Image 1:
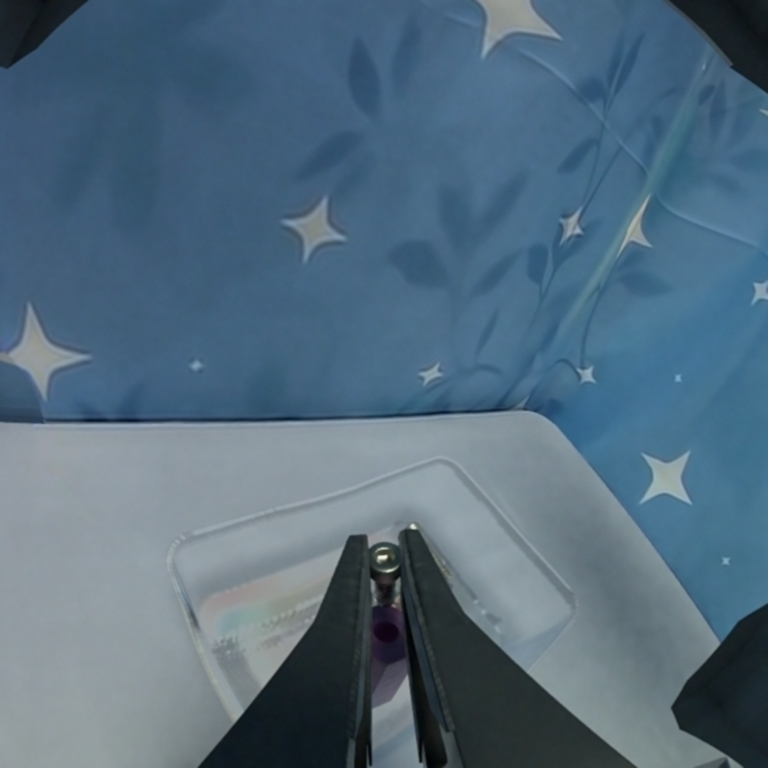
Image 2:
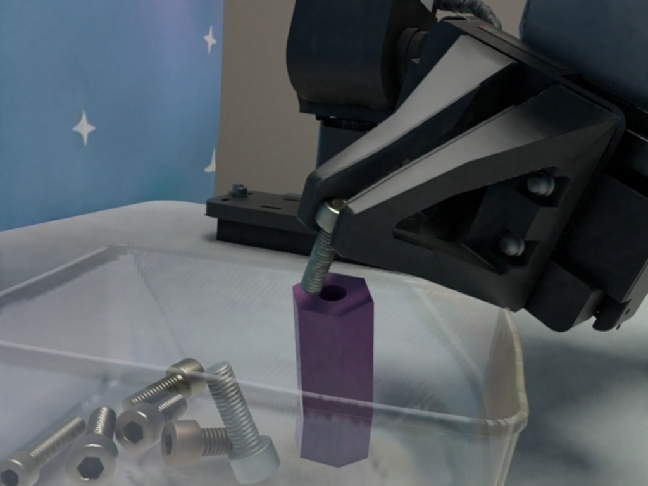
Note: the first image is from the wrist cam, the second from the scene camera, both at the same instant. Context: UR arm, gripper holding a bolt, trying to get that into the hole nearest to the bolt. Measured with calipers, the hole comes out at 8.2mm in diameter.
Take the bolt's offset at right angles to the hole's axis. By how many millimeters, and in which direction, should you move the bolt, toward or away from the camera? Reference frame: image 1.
7.9 mm toward the camera
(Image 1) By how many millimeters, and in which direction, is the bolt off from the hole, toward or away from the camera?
7.9 mm away from the camera
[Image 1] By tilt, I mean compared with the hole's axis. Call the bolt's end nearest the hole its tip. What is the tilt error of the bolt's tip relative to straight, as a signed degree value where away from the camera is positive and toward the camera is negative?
+17°
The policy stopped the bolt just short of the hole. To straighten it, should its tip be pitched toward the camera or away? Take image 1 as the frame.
Its tip should be pitched toward the camera.
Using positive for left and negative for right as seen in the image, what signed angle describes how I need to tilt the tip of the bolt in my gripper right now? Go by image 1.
8°
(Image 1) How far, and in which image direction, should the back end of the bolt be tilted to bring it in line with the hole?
8° to the right
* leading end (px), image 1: (385, 599)
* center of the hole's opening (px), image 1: (386, 631)
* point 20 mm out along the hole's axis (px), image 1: (402, 592)
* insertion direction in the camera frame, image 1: [-0.22, 0.92, 0.32]
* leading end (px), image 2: (309, 289)
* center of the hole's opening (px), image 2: (332, 293)
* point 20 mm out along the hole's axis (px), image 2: (330, 230)
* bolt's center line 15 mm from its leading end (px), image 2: (326, 243)
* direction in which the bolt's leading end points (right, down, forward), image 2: [-0.30, 0.82, 0.48]
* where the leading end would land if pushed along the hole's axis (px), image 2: (310, 306)
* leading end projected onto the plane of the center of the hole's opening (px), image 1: (381, 609)
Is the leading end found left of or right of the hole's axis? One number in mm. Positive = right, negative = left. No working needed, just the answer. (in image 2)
-6.2
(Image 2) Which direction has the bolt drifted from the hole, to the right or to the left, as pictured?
It has drifted to the left.
